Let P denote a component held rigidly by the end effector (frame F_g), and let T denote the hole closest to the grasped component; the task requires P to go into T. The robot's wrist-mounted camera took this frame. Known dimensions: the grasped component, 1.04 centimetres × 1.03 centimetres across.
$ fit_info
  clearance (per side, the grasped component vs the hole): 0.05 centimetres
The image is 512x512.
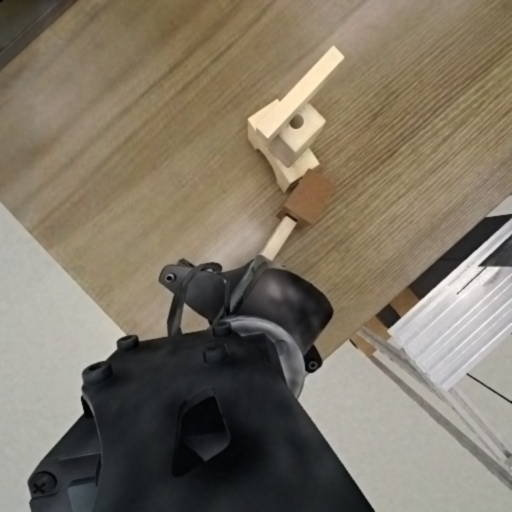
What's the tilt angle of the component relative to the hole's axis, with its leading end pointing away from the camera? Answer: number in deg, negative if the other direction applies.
2
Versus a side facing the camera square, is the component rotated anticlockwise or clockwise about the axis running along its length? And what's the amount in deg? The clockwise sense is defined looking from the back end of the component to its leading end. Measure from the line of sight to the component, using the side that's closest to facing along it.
Unclear from this view: probably between 40° clockwise and 2° clockwise. A closer look or another angle would help.
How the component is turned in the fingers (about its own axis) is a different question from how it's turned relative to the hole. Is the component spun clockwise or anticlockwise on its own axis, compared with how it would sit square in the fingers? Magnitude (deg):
Hard to tell from this view: somewhere between 16° clockwise and 22° anticlockwise. A closer look or another angle would help.
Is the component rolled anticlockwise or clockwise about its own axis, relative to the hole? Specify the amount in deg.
Hard to tell from this view: probably between 38° clockwise and 0°. I'd look again from closer, or from another side.
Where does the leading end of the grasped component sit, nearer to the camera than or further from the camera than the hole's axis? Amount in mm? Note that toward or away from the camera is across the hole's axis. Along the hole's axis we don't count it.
Hard to tell from this view: somewhere between 0.0 mm and 15.0 mm further. A closer look or another angle would help.
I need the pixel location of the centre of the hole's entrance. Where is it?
(291, 217)
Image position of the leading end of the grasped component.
(290, 220)
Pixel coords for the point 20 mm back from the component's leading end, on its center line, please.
(277, 240)
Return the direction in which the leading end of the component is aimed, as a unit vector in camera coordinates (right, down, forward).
[0.55, -0.84, 0.01]
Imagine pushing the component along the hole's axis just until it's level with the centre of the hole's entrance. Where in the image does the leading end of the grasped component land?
(291, 218)
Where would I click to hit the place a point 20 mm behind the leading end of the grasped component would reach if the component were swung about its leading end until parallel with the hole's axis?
(277, 240)
